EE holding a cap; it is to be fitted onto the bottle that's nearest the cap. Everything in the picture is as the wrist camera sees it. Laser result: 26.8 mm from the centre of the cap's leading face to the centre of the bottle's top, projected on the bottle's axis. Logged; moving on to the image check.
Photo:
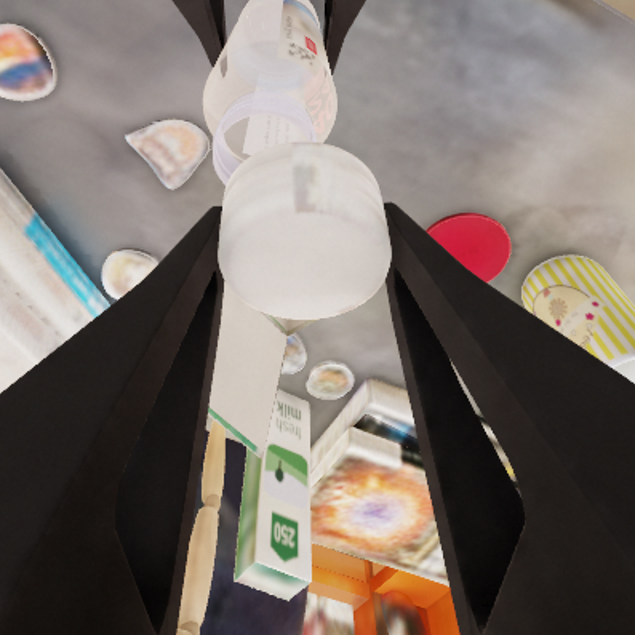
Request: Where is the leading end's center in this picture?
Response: [301, 201]

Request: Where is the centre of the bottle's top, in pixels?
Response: [264, 158]

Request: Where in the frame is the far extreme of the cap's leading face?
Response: [297, 256]

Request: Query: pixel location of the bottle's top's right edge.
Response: [316, 160]

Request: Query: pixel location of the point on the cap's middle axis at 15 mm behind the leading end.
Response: [303, 248]

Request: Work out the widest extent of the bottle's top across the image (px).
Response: 104 px

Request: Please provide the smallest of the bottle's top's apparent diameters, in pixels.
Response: 90 px

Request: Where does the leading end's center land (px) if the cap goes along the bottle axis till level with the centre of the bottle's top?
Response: [300, 149]

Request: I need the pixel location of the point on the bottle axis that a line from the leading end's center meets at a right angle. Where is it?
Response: [257, 212]

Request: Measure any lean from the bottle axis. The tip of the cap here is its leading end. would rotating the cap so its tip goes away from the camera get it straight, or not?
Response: yes

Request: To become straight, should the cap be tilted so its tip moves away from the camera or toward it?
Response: It should be tilted so its tip moves away from the camera.

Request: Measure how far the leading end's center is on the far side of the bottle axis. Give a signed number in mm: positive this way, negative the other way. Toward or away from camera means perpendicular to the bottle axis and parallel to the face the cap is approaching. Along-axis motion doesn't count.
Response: -4.1

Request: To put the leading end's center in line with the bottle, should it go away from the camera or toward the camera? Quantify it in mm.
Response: Away, 4.1 mm

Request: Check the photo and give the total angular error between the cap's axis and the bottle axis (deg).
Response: 6.7°
